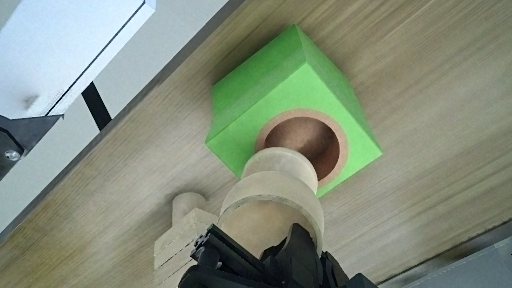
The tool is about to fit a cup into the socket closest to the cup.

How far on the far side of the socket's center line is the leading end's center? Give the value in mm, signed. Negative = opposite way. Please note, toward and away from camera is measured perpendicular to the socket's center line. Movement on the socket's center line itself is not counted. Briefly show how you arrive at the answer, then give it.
Leading end at (279, 181), socket at (301, 152)
Gap along the axis ≈ 11.6 mm
Pushed straight in, it lands at (278, 171)
Its miss has a component of 18.0 px further from the camera
Scale that way ≈ 1.56 px/mm
Offset = 18.0 / 1.56 = 11.5 mm
Final answer: 11.5
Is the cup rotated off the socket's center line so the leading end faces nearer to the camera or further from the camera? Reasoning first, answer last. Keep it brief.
Leading end at (279, 181)
50 mm back along its center line: (269, 234)
If it were straight, that would be at (279, 239)
The difference has a component of 5.4 px nearer to the camera
At about 1.84 px/mm, that's 5.4 / 1.84 = 2.9 mm
Its tail end leans asin(2.9 / 50) = 3° that way, so its leading end points further from the camera
Final answer: Further
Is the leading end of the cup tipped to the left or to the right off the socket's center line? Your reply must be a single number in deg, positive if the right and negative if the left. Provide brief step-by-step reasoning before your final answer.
Leading end at (279, 181)
50 mm back along its center line: (269, 234)
If it were straight, that would be at (279, 239)
The difference has a component of 9.5 px to the left
At about 2.26 px/mm, that's 9.5 / 2.26 = 4.2 mm
Its tail end leans asin(4.2 / 50) = 5° that way, so its leading end points to the right
Final answer: 5
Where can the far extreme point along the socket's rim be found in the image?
(302, 185)
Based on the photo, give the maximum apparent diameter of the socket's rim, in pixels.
77
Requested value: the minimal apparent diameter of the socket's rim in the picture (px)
68
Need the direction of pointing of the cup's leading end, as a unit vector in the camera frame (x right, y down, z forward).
[0.13, -0.38, 0.92]
